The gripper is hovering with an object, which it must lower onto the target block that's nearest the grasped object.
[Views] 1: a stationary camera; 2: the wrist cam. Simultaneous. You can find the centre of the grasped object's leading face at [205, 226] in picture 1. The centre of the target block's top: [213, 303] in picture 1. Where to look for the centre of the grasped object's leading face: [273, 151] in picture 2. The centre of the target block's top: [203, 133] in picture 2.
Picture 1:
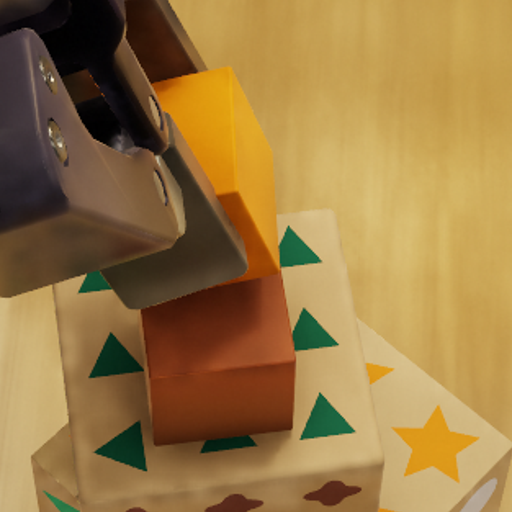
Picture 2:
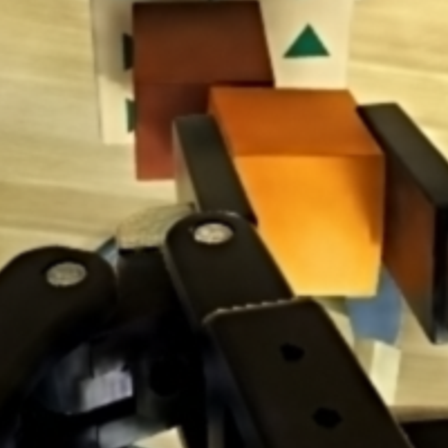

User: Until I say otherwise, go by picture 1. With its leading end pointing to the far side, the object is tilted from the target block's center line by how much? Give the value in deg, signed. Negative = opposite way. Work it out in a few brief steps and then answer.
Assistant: Leading end at [205, 226]
10 mm back along its center line: [187, 194]
If it were straight, that would be at [204, 194]
The difference has a component of 1.8 px to the far side
At about 5.07 px/mm, that's 1.8 / 5.07 = 0.4 mm
Its back end leans asin(0.4 / 10) = 2° that way, so its leading end points to the near side
Answer: -2
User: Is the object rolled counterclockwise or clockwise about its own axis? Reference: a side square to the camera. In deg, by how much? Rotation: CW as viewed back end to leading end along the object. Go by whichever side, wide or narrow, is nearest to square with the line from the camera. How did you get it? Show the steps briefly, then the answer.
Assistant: Across its leading end, its midline runs from [134, 241] to [277, 211]
Square to the camera, that would run from [139, 262] to [270, 190]
So it's rolled about 21° clockwise
Answer: Clockwise, 21°
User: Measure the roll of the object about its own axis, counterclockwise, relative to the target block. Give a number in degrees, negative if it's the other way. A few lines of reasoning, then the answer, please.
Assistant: Across its leading end, its midline runs from [134, 241] to [277, 211]
Matched to the target block, that would run from [134, 246] to [276, 206]
So it's rolled about 5° clockwise
Answer: -5
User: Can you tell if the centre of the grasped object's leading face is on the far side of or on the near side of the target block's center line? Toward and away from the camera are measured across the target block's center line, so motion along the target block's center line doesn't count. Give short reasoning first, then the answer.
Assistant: Picture 1: leading end at [205, 226], target block at [213, 303]
Picture 2: leading end at [273, 151], target block at [203, 133]
Let g be the gap along the axis, d the offset away from picture 1's camera, and s the offset to the right in picture 1
s ≈ -1.3 mm
In picture 1 it looks 13.1 mm out along the axis: 0.5 g + 0.87 d = 13.1
In picture 2 it looks 4.3 mm out along the axis: 0.68 g + 0.15 d + 0.71 s = 4.3
Solving: g = 5.0 mm, d = 12.2 mm
Answer: Far side
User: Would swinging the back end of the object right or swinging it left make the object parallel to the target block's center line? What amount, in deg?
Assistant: Right, 17°
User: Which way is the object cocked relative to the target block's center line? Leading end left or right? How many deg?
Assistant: Right, 17°
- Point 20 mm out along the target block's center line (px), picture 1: [213, 241]
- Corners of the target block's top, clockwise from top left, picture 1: [131, 247], [275, 230], [297, 361], [148, 379]
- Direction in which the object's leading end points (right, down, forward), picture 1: [0.27, 0.54, 0.80]
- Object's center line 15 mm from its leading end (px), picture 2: [291, 193]
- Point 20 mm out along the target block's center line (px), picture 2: [211, 215]
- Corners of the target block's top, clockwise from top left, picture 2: [132, 83], [276, 80], [269, 179], [135, 182]
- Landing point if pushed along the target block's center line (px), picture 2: [269, 132]
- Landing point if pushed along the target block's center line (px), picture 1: [205, 241]
